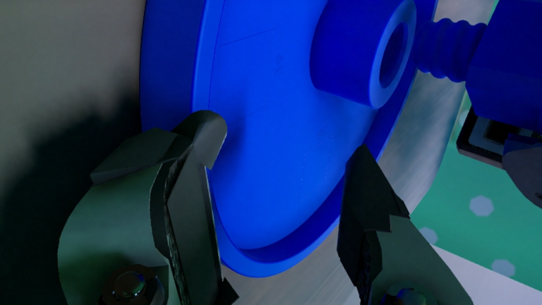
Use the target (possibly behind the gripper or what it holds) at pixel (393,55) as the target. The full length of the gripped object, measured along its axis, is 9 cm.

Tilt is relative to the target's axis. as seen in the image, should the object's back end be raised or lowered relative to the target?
it should be lowered.
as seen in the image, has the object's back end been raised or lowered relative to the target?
it's been raised.
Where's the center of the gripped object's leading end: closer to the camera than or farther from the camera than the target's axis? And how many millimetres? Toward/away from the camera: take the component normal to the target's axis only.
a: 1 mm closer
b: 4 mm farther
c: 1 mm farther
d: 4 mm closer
b
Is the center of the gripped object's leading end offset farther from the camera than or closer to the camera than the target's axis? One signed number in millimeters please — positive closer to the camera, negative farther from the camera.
-4
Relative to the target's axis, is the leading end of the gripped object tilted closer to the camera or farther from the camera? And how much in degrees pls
9 degrees farther
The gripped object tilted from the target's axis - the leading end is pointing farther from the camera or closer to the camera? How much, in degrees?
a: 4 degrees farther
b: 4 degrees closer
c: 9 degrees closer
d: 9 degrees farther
d
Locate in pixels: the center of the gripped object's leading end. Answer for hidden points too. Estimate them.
[421, 43]
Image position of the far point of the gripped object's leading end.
[429, 46]
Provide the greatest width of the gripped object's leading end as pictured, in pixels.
48
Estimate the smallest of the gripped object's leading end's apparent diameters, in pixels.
18
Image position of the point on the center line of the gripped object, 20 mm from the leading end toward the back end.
[473, 53]
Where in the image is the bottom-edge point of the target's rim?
[383, 88]
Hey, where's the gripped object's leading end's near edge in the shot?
[411, 41]
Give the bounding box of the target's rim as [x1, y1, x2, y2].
[379, 22, 407, 87]
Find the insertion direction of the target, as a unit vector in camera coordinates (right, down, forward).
[-0.83, -0.34, 0.45]
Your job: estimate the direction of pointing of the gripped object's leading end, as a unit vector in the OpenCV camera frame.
[-0.75, -0.31, 0.58]
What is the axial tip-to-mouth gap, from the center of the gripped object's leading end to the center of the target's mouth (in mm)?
8
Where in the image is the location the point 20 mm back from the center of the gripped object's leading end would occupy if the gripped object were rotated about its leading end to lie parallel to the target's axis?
[474, 56]
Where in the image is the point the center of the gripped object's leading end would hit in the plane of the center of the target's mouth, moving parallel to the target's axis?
[402, 38]
